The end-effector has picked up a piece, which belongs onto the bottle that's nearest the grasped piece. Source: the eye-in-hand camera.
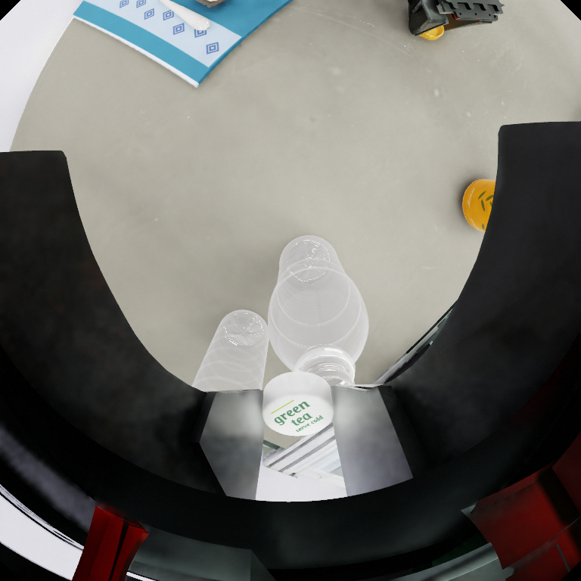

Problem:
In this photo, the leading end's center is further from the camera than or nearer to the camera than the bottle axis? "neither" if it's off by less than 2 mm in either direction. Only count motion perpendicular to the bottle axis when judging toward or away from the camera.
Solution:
Nearer
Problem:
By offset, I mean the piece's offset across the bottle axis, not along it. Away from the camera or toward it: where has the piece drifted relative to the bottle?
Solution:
Toward it
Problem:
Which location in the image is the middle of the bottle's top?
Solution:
(327, 395)
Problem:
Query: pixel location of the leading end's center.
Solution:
(297, 396)
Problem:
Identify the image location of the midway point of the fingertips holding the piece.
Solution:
(296, 383)
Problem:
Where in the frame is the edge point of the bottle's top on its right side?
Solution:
(354, 392)
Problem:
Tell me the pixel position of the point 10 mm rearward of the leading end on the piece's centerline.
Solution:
(298, 413)
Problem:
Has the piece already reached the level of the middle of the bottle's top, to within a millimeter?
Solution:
No
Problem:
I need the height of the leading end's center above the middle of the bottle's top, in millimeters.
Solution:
5.1 mm
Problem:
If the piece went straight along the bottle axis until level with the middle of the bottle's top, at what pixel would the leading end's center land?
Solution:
(297, 388)
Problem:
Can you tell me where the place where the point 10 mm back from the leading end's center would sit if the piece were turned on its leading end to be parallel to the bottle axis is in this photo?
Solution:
(297, 412)
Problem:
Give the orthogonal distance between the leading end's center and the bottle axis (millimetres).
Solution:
15.3 mm
